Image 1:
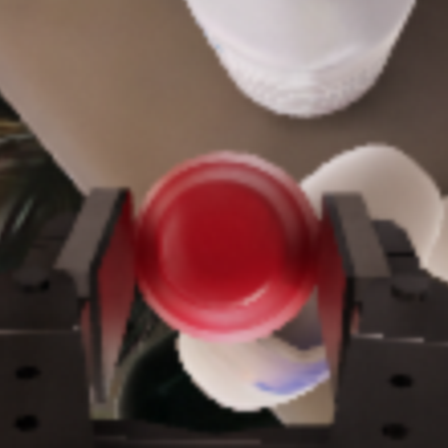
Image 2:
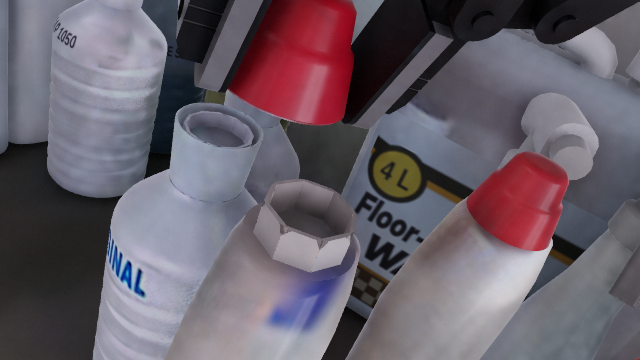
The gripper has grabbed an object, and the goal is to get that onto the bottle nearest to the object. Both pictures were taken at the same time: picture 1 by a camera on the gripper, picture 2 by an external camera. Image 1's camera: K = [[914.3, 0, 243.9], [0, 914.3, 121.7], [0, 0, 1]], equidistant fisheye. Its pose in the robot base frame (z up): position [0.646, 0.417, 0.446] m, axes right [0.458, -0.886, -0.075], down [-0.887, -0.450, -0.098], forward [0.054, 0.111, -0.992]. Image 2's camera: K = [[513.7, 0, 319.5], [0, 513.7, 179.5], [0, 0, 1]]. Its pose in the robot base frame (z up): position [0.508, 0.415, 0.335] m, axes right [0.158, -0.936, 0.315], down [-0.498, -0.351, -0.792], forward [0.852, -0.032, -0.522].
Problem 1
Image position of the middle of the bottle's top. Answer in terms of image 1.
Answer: (306, 299)
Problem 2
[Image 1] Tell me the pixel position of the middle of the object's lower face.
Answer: (226, 247)
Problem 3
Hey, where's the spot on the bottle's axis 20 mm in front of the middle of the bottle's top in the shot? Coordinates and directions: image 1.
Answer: (306, 309)
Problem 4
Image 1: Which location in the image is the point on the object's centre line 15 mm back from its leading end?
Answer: (223, 246)
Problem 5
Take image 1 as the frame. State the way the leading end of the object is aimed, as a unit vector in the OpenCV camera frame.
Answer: [0.01, 0.15, 0.99]
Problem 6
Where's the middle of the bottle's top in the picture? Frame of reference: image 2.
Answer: (311, 207)
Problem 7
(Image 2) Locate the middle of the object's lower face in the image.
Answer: (281, 93)
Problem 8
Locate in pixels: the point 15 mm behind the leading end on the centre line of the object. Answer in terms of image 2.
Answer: (300, 39)
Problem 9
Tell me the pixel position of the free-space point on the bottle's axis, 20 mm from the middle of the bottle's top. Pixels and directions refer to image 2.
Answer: (334, 149)
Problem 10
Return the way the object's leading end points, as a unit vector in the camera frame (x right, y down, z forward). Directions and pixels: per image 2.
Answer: [-0.36, 0.82, 0.45]
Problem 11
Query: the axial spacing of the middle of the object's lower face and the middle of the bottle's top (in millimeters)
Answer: 27.8
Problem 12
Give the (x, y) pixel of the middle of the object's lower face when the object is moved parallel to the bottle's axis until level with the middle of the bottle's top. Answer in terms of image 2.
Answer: (254, 177)
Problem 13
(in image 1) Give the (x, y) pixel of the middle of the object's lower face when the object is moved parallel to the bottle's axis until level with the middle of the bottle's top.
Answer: (238, 242)
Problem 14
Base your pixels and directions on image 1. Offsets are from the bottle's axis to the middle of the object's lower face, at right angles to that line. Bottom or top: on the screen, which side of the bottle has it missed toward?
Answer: top
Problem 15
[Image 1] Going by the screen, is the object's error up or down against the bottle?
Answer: The error is up on the screen.
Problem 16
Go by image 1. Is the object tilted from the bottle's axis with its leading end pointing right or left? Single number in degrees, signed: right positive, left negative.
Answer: -4
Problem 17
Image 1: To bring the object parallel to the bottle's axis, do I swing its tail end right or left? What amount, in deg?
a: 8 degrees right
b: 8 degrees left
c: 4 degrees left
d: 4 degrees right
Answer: c
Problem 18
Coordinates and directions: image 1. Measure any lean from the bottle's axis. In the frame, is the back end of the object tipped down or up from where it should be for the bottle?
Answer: up
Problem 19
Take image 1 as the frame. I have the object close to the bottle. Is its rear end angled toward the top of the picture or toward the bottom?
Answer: Top
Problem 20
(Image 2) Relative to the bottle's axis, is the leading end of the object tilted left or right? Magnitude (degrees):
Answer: 2 degrees left
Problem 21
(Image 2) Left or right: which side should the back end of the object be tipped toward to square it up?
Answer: Left
